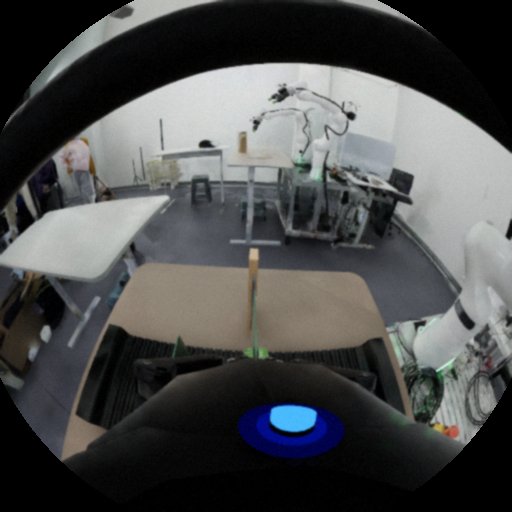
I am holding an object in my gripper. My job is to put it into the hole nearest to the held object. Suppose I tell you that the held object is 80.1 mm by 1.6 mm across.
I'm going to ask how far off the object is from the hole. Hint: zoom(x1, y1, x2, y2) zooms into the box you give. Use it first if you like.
zoom(190, 260, 320, 390)
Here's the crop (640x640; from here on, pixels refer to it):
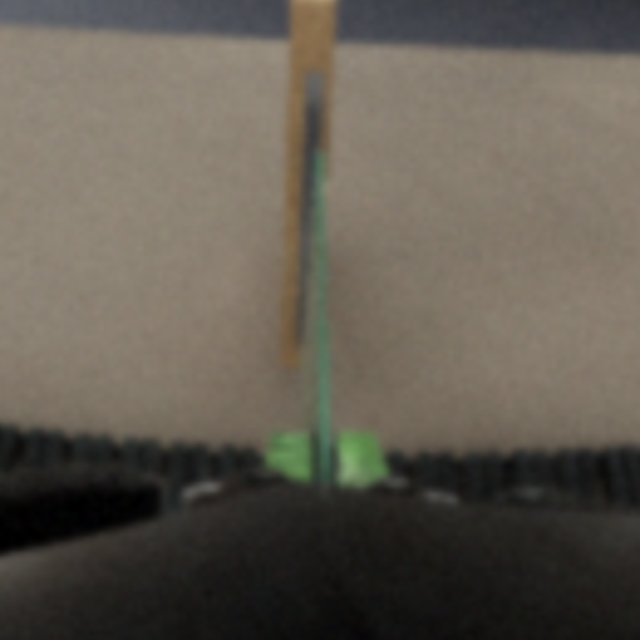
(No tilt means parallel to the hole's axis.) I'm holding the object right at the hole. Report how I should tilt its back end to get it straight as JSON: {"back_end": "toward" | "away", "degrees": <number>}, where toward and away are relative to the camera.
{"back_end": "away", "degrees": 3.8}
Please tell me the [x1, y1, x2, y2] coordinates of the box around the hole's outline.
[298, 103, 321, 326]
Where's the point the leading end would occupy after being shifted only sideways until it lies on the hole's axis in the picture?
[307, 271]
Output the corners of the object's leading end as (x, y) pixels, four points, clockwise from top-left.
[317, 152], [323, 152], [304, 382], [299, 382]
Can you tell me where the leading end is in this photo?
[310, 277]
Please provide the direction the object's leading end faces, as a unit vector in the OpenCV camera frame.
[-0.01, -0.29, 0.96]
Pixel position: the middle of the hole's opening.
[309, 224]
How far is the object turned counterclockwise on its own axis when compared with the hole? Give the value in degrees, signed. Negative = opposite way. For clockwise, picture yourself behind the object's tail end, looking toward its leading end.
-1.7
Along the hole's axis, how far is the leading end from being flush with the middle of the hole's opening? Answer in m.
Unclear at this size: probably 0.0030 to 0.0330 m. A closer look would settle it.
